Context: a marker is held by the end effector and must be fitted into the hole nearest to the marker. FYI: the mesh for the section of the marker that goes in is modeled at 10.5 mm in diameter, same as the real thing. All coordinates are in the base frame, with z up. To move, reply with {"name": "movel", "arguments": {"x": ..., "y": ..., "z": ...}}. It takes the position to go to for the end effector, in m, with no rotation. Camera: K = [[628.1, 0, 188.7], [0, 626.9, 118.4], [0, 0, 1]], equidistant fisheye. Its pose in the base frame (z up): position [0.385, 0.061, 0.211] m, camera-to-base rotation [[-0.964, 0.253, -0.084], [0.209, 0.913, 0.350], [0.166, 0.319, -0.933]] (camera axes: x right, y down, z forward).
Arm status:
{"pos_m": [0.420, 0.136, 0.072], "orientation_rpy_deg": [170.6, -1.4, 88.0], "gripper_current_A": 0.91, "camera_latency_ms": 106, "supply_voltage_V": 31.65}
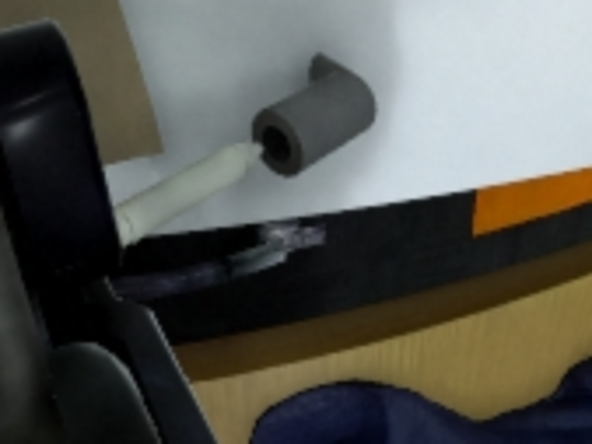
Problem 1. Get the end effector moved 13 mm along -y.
{"name": "movel", "arguments": {"x": 0.420, "y": 0.123, "z": 0.072}}
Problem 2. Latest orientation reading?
[170.6, -1.4, 88.0]
